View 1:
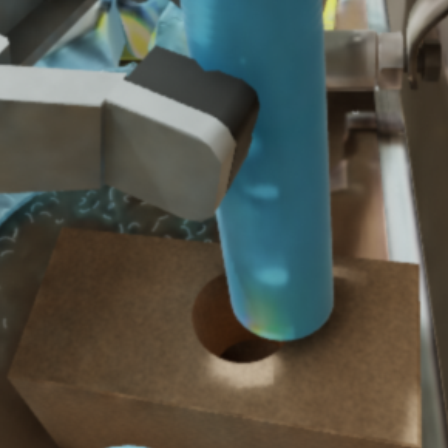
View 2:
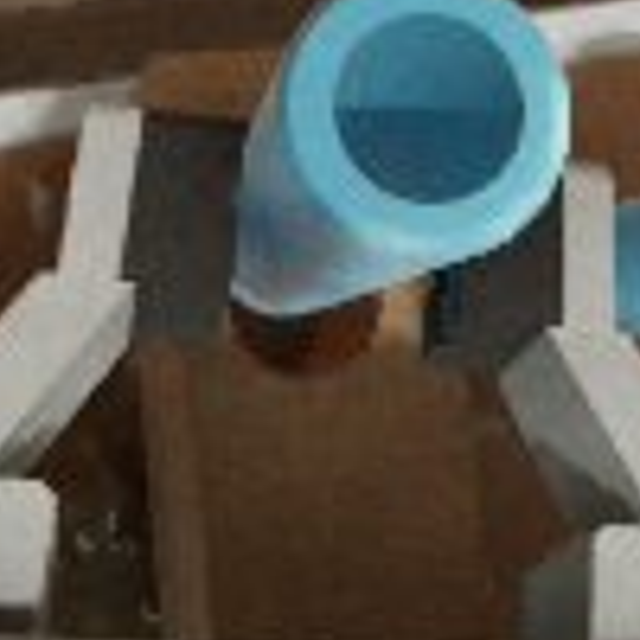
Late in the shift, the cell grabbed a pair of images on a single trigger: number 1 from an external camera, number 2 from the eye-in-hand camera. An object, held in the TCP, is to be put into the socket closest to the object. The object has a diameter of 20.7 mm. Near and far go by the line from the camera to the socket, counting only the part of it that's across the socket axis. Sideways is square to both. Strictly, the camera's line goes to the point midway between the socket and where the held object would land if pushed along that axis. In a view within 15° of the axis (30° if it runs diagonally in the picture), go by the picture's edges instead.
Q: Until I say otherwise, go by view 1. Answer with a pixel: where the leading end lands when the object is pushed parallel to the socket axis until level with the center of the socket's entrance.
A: (282, 307)
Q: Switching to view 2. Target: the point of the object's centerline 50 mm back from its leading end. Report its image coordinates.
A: (336, 192)
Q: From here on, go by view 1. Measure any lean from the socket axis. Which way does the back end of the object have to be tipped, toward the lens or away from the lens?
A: Toward the lens
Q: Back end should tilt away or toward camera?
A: toward
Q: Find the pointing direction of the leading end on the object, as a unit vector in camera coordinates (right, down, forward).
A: [0.18, 0.78, 0.60]
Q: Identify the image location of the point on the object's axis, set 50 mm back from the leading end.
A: (262, 109)
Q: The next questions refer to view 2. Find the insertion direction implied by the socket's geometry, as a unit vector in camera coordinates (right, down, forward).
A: [-0.36, 0.22, 0.91]
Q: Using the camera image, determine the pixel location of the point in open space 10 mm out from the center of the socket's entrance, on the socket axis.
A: (325, 291)
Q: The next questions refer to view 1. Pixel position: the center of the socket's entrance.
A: (242, 314)
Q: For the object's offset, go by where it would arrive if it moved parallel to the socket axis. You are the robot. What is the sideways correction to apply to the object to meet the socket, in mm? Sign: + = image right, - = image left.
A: -9 mm
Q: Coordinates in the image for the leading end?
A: (281, 298)
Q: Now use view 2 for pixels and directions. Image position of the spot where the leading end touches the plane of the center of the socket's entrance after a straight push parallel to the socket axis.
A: (280, 240)
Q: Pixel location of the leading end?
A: (286, 237)
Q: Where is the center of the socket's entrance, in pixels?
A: (306, 298)
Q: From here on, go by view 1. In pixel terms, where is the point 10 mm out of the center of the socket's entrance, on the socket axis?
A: (237, 290)
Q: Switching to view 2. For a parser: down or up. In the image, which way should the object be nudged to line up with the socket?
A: down
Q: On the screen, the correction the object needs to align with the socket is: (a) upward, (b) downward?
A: (b) downward
